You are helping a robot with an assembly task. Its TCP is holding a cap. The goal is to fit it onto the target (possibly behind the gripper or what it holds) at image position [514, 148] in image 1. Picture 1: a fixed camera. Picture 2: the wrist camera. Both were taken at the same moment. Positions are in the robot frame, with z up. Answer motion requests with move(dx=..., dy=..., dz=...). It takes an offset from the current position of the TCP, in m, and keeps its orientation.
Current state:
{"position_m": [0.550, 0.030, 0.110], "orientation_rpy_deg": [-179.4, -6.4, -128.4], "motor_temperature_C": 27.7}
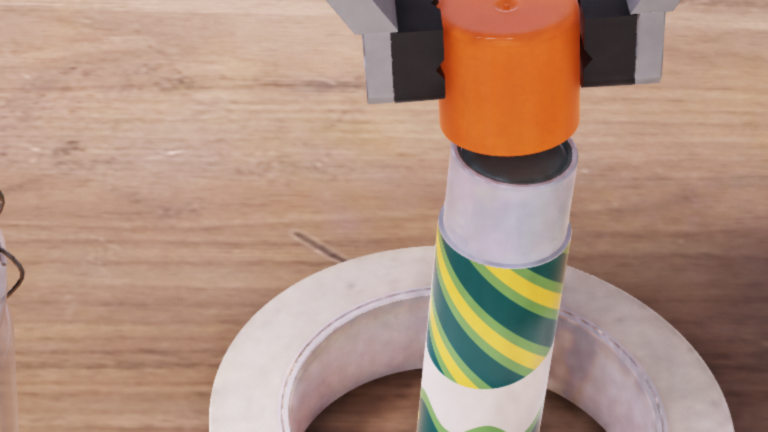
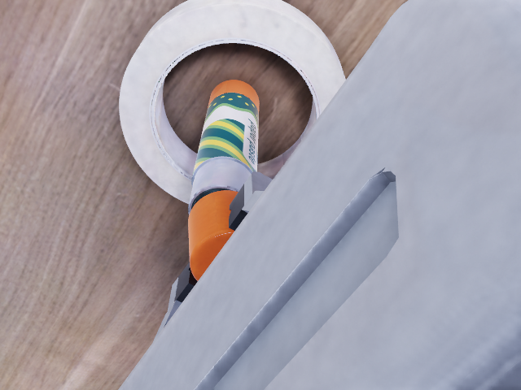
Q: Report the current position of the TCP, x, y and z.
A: [0.550, 0.030, 0.110]
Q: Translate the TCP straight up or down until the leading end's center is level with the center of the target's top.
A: move(dx=0.000, dy=0.000, dz=-0.006)
